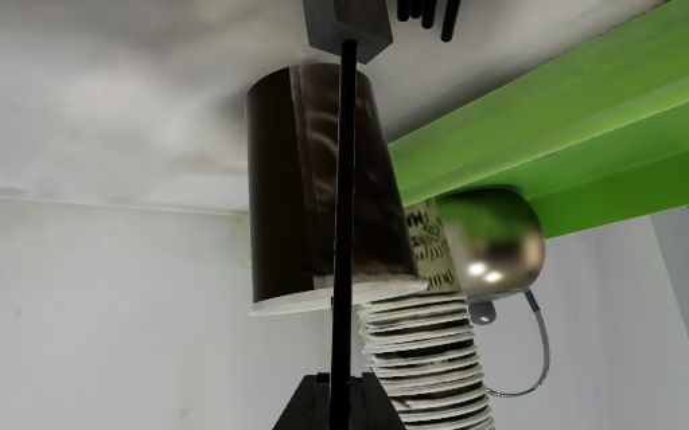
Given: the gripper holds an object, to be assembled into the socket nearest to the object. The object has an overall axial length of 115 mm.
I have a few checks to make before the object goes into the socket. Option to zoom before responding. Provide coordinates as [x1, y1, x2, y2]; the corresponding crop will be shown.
[250, 0, 420, 170]
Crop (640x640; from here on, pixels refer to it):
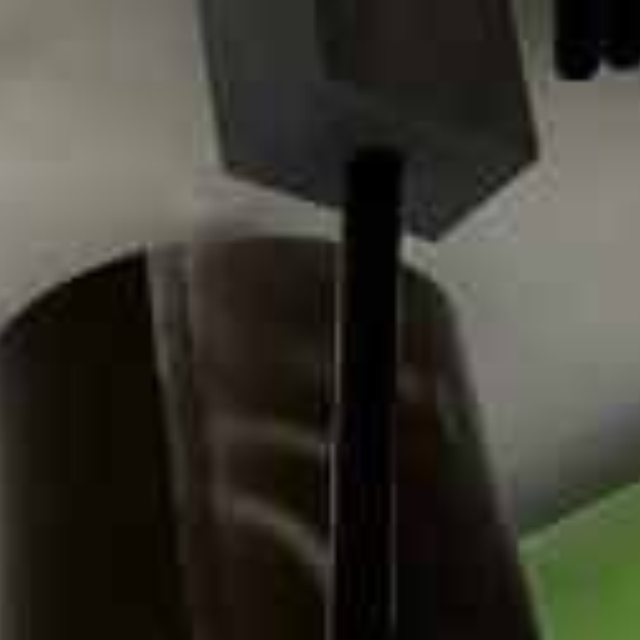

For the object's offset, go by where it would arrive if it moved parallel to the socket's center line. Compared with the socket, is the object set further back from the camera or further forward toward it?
Further forward

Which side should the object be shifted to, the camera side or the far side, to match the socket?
The far side, 2.9 mm.

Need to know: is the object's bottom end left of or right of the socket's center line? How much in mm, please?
0.2 mm left

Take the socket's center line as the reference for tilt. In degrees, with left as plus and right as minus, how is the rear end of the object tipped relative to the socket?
+9°

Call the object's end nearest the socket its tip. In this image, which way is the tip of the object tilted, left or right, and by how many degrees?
Right, 9 degrees

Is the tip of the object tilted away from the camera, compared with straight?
Yes

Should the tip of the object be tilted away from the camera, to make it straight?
No

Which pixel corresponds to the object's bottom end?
(372, 171)

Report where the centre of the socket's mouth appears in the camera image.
(374, 166)

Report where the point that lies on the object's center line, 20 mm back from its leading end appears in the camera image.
(366, 416)

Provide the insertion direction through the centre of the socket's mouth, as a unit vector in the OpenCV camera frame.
[-0.15, -0.96, 0.24]

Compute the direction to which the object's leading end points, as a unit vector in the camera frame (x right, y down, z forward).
[0.02, -0.95, 0.31]

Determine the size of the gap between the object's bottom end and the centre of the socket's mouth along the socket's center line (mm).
2.3

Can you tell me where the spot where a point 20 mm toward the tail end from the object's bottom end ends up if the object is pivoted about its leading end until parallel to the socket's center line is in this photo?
(415, 422)

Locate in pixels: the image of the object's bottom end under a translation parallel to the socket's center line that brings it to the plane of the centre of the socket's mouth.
(367, 143)
